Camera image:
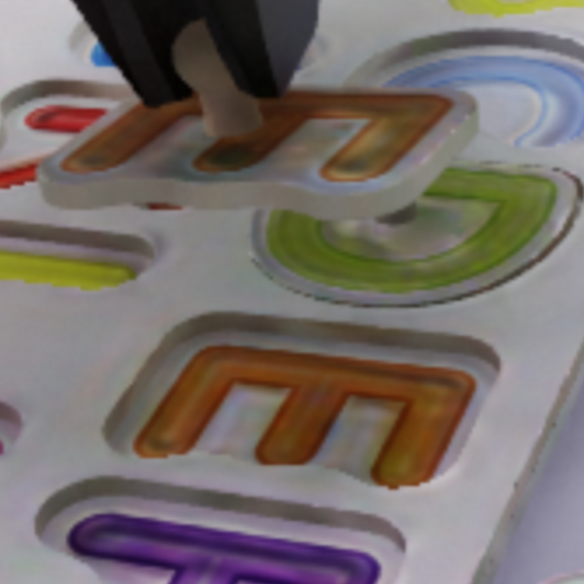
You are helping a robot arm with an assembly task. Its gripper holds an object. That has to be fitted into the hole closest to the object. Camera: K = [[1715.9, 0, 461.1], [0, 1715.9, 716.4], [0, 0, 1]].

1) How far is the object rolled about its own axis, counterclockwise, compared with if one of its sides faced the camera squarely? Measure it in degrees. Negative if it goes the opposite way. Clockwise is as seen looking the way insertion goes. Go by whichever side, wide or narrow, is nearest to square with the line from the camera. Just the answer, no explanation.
-29
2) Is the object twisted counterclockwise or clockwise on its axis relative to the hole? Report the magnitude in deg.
4 degrees clockwise
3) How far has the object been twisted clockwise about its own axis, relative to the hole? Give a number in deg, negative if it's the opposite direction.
+4
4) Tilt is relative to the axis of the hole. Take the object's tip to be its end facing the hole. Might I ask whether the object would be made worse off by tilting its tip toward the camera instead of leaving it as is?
Yes
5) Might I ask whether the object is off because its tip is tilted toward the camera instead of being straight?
Yes
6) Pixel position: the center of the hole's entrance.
[303, 393]
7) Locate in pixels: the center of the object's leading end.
[262, 160]
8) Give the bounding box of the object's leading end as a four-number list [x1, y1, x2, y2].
[43, 108, 475, 221]
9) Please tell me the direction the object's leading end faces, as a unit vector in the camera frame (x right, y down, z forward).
[0.11, 0.78, 0.62]
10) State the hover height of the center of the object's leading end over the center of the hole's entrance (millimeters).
31.4
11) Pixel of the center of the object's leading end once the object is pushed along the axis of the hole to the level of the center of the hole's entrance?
[302, 393]
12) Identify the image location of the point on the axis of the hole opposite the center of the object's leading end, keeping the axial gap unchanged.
[263, 160]
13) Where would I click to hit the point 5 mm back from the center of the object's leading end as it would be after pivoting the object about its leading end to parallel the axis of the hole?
[255, 118]
